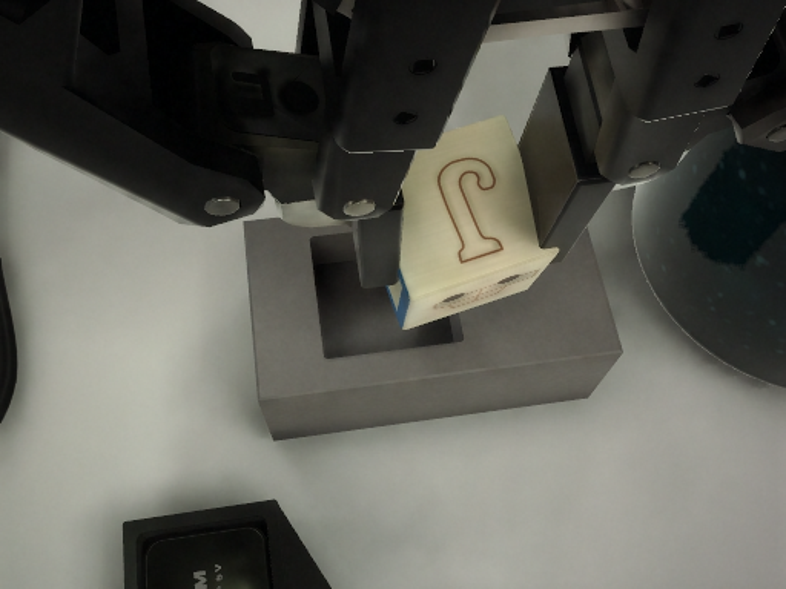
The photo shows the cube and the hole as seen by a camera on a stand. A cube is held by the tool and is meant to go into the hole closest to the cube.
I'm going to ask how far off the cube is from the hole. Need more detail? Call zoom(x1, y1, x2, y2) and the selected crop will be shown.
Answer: zoom(220, 50, 630, 460)
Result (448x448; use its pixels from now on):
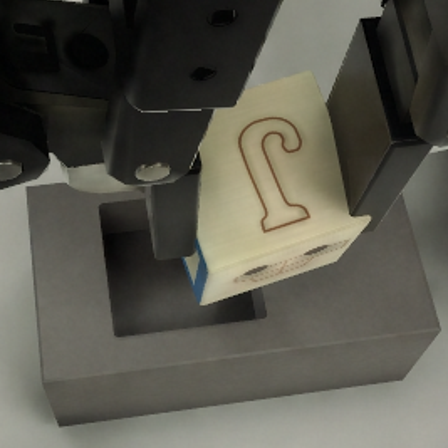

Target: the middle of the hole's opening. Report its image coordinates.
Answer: (180, 259)

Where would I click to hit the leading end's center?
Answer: (244, 217)

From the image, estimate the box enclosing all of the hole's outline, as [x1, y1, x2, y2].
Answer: [97, 187, 267, 337]

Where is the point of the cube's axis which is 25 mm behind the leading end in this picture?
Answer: (258, 176)

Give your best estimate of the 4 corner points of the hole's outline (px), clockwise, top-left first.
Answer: (97, 203), (241, 187), (267, 318), (114, 337)

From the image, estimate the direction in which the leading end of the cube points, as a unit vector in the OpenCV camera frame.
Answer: [-0.04, 0.23, 0.97]

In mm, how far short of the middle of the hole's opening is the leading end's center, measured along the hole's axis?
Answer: 14.1 mm

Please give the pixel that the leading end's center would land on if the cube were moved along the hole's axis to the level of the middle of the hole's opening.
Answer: (238, 248)

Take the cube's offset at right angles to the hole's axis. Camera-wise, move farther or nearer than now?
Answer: Nearer

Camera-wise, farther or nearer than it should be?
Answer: Farther

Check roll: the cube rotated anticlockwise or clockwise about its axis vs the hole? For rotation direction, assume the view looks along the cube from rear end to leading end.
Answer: anticlockwise

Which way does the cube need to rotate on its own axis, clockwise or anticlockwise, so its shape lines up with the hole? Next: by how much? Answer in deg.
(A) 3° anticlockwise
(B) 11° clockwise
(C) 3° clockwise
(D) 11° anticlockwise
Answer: B

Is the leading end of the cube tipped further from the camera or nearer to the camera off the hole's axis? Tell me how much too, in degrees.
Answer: further, 12°

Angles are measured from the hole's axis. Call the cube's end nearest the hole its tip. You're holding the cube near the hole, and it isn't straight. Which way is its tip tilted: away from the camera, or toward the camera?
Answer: away

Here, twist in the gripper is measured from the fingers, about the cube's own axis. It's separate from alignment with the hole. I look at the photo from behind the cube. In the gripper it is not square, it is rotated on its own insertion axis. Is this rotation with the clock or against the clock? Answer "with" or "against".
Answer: against

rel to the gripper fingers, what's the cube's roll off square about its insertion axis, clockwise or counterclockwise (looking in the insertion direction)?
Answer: counterclockwise

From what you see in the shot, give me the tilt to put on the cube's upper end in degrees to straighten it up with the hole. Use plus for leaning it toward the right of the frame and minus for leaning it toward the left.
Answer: -2°
